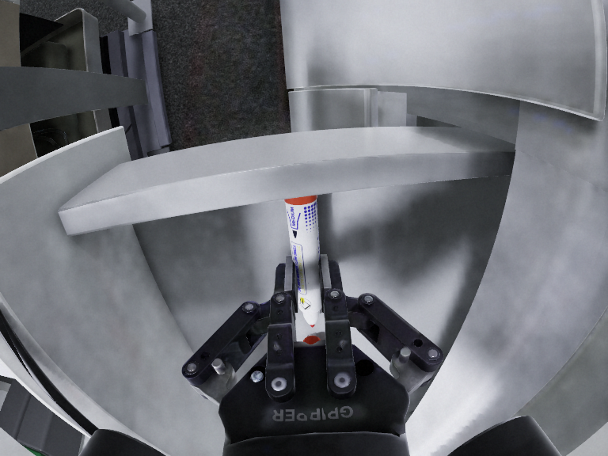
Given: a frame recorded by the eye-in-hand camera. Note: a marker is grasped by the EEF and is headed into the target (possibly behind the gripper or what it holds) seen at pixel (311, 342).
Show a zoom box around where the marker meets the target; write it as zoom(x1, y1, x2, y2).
zoom(260, 290, 360, 390)
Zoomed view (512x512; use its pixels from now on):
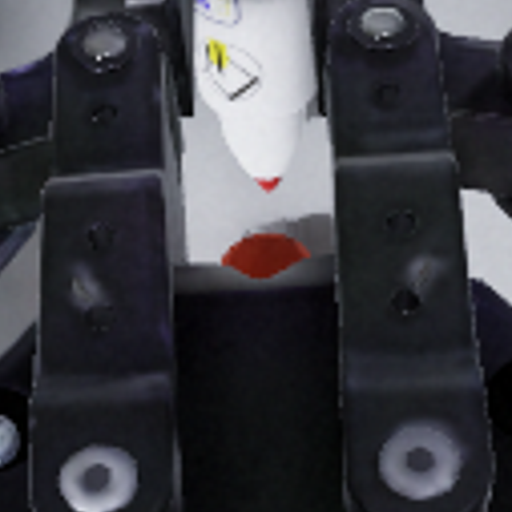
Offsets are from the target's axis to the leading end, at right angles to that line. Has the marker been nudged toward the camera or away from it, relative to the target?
Toward it
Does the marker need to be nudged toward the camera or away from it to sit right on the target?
Away from it
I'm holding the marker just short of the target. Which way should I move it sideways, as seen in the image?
Left.
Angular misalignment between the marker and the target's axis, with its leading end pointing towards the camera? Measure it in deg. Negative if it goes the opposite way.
-1
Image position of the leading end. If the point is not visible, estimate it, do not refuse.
(269,190)
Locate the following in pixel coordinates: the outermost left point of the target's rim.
(225,271)
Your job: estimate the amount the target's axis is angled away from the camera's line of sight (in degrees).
36
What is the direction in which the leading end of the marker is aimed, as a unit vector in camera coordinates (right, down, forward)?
[0.08, 0.86, 0.50]
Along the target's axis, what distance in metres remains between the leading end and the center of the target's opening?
0.0257 m
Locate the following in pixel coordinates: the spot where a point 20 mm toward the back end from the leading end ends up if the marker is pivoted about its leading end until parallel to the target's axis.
(263,111)
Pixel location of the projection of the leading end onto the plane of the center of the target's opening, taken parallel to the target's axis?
(276,278)
